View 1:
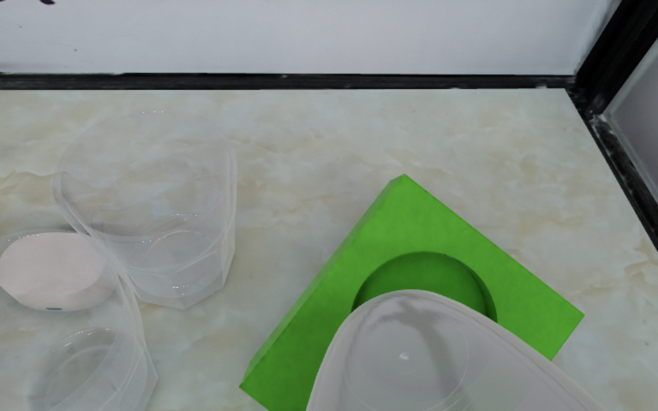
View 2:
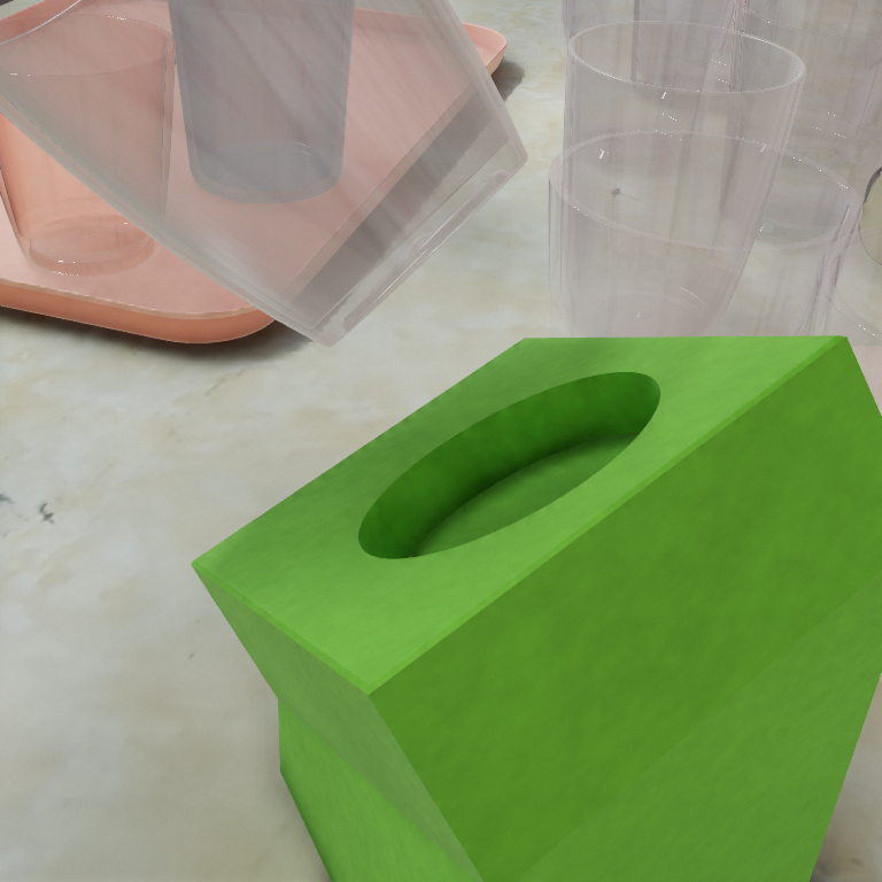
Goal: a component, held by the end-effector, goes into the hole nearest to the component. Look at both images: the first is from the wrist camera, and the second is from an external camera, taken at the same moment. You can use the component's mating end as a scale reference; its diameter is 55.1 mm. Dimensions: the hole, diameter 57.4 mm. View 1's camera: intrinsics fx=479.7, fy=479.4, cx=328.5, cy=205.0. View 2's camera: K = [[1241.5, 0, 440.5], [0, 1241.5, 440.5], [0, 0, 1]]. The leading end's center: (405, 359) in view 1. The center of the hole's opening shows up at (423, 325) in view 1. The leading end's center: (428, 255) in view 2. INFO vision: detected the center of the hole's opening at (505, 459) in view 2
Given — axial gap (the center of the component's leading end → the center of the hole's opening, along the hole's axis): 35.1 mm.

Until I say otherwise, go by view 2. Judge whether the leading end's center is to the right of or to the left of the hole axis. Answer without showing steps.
right
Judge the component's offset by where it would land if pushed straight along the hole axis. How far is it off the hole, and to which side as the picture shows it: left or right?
5 mm to the right
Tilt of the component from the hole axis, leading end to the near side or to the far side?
near side
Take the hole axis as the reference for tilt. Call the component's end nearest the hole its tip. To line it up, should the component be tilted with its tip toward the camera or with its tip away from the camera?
Tilt it 8° with its tip away from the camera.
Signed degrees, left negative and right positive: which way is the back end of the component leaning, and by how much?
-15°
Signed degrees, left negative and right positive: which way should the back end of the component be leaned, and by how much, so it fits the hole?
+15°
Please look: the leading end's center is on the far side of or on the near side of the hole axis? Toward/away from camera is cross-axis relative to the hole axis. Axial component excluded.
far side
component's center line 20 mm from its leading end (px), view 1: (420, 401)
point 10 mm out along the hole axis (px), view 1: (430, 332)
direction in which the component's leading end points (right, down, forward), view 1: [-0.05, -0.26, 0.96]
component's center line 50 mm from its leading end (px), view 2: (224, 36)
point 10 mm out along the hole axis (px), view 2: (478, 410)
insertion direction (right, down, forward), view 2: [0.47, 0.84, 0.27]
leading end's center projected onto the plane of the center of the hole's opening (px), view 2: (520, 425)
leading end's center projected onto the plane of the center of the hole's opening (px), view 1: (387, 332)
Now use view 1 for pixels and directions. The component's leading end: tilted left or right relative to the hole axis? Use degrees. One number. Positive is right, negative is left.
-1
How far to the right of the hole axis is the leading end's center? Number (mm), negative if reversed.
-14
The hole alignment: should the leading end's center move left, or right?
right
